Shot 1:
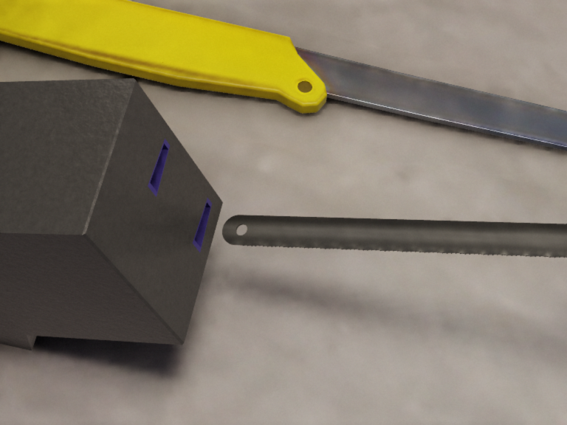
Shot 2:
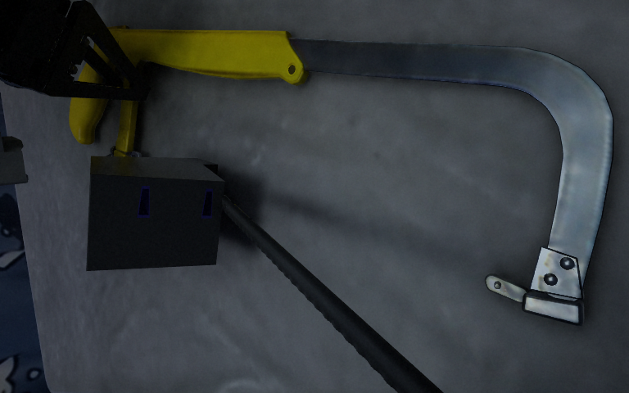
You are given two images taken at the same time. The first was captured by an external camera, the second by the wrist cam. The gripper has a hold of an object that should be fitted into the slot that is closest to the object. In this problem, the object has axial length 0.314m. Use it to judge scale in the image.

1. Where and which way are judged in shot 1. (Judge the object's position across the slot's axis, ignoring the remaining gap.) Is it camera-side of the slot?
No.
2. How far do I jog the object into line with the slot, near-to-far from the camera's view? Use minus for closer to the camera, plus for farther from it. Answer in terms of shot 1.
-7.2 mm
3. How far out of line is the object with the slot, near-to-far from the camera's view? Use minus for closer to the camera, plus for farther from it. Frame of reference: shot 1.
+7.2 mm
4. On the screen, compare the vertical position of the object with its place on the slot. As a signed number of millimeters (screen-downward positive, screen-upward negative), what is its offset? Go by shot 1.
+1.3 mm
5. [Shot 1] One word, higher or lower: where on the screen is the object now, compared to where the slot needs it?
lower
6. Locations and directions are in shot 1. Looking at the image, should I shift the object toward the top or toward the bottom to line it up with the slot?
Shift it toward the top of the image.
